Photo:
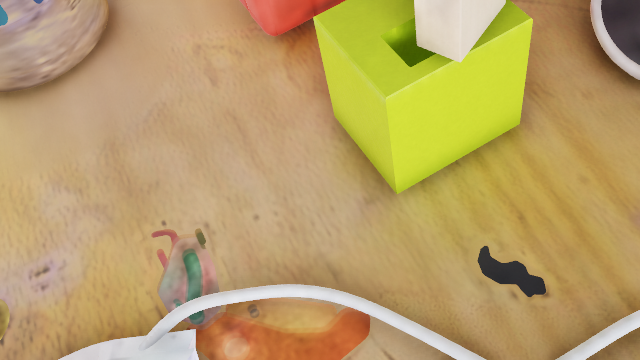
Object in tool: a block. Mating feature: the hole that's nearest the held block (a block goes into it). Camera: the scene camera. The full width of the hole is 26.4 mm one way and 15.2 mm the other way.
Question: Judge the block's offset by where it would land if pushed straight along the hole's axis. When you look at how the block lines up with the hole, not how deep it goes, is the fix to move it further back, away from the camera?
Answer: No
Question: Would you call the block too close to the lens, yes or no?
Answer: No
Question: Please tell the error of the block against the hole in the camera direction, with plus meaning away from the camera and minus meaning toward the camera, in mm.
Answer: +1 mm
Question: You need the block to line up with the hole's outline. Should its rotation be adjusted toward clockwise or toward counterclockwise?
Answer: It should be adjusted toward clockwise.
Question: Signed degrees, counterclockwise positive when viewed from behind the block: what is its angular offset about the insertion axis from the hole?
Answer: +24
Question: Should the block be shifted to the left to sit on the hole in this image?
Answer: Yes
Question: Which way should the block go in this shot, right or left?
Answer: It should go left.
